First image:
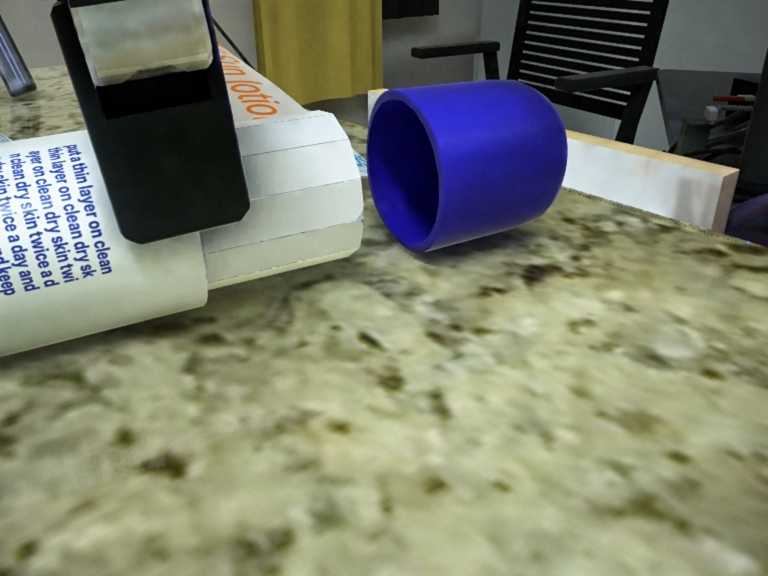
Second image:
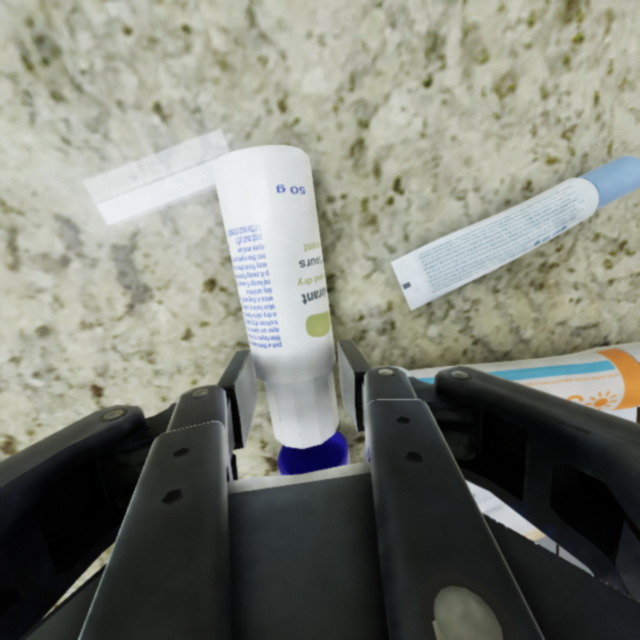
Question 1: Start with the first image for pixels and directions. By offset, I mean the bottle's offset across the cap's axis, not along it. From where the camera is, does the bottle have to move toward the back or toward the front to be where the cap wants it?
back
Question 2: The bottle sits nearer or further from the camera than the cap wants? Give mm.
Nearer, 0.9 mm.
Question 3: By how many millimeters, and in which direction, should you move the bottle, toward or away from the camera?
0.9 mm away from the camera
